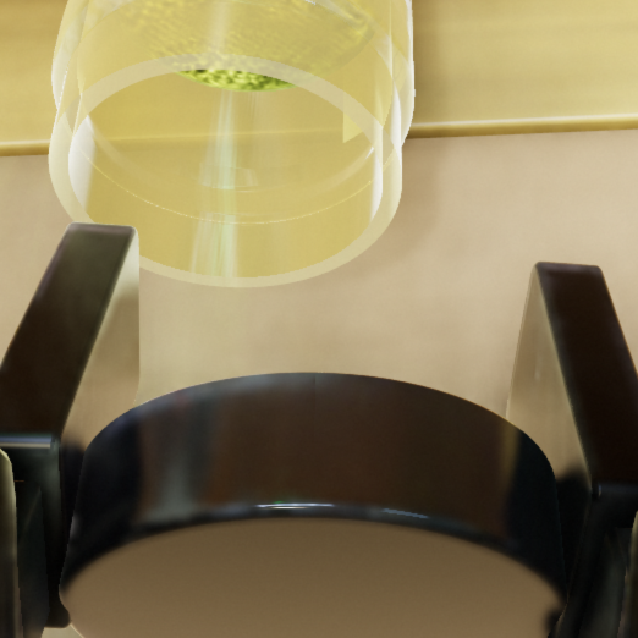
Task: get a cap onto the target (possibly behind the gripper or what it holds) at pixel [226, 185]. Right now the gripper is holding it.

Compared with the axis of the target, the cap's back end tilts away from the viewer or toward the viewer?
Toward
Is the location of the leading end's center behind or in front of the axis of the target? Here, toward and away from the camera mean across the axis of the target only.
Behind
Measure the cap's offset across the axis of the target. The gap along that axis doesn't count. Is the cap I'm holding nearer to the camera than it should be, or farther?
It's farther than it should be.
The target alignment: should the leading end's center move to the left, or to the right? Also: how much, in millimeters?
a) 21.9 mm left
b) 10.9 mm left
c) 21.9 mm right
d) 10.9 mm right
b
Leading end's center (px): (316, 497)
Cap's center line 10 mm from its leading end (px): (313, 601)
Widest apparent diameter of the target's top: 352 px
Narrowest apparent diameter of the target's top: 229 px
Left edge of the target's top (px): (48, 174)
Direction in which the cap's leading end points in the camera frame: [0.02, -0.80, 0.61]
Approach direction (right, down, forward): [0.02, -0.81, 0.58]
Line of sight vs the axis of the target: 49 deg
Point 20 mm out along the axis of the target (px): (212, 338)
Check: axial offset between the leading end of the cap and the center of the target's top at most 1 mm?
No
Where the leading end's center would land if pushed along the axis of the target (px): (324, 208)
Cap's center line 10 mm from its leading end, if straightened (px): (313, 602)
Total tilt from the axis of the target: 2 deg
